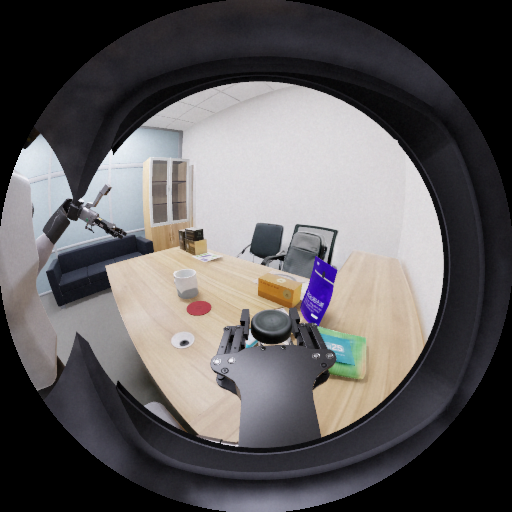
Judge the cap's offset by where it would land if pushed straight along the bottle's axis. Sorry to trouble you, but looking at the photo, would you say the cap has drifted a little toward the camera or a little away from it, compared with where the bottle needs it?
toward

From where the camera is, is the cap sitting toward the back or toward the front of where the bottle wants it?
front

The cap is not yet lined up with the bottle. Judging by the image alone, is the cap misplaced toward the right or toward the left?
Toward the left

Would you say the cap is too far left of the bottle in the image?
Yes

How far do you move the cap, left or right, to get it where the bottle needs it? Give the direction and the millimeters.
5.1 mm right
